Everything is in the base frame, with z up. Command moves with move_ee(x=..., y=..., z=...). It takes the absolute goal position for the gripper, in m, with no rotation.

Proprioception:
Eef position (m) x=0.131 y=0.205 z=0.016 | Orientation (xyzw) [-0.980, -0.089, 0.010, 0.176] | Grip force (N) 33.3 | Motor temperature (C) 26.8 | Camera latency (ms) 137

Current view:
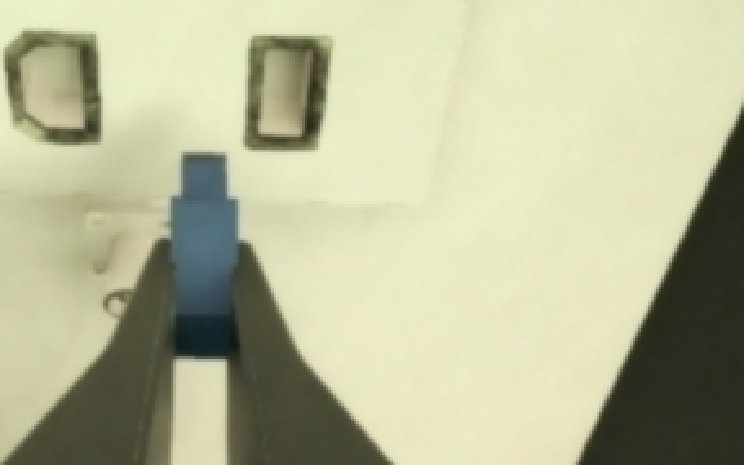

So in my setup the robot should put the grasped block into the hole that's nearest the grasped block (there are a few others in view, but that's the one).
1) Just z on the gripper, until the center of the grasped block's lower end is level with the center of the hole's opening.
move_ee(x=0.131, y=0.205, z=-0.004)

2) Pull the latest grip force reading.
33.3 N
